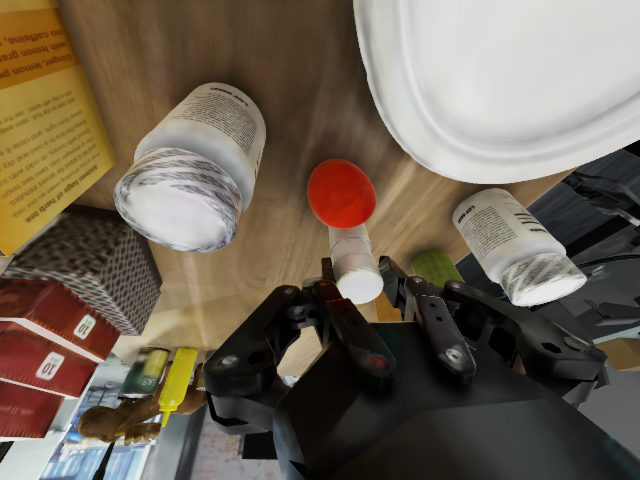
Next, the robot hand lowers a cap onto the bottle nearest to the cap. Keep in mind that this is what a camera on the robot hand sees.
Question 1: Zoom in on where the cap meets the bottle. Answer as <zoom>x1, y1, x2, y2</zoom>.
<zoom>300, 230, 400, 330</zoom>
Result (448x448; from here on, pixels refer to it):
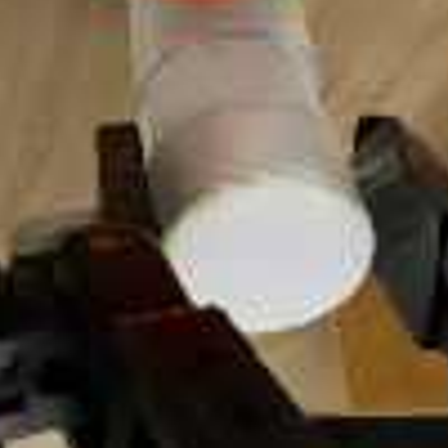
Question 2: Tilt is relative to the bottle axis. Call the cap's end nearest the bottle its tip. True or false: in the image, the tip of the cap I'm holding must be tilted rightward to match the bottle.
True
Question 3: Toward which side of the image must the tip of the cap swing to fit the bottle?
Right
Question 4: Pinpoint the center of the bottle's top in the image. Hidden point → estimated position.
[239, 151]
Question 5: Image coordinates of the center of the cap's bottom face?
[244, 173]
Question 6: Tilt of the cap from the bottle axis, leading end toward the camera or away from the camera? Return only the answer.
away
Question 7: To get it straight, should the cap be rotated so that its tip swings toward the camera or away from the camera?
Toward the camera
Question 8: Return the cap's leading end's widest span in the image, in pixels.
201 px
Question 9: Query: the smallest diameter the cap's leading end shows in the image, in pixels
149 px
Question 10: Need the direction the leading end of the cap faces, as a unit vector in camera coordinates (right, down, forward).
[-0.05, -0.57, 0.82]
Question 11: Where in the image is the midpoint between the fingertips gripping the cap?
[239, 166]
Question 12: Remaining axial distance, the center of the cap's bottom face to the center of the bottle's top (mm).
5.8 mm
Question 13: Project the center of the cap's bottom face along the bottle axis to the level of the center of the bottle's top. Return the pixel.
[238, 145]
